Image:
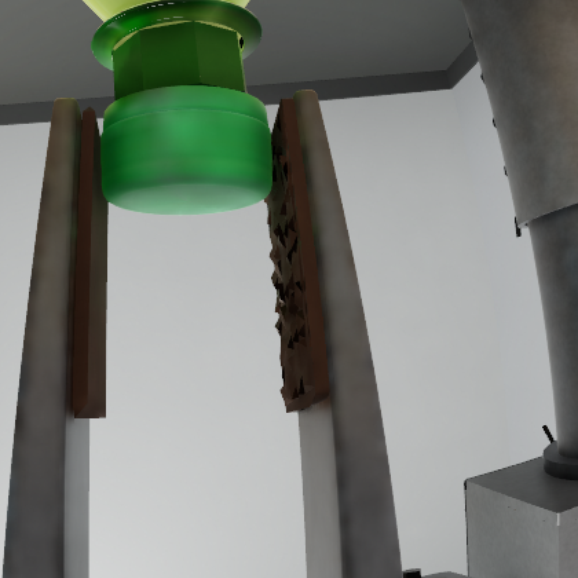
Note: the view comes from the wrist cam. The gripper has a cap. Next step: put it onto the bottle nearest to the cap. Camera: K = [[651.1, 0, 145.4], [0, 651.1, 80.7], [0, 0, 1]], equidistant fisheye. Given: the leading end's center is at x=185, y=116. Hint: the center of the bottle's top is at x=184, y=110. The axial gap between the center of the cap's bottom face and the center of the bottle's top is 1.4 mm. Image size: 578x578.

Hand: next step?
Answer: Tilt the cap's tail end 4 degrees right, pivoting on its leading end. Then push it straight on.

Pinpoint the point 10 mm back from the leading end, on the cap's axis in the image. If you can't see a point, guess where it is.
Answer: x=186, y=170

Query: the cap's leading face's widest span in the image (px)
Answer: 164 px

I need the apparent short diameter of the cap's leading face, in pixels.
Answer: 56 px

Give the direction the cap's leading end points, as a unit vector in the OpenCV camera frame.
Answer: [-0.01, -0.92, 0.39]

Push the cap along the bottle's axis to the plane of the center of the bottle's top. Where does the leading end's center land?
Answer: x=184, y=109
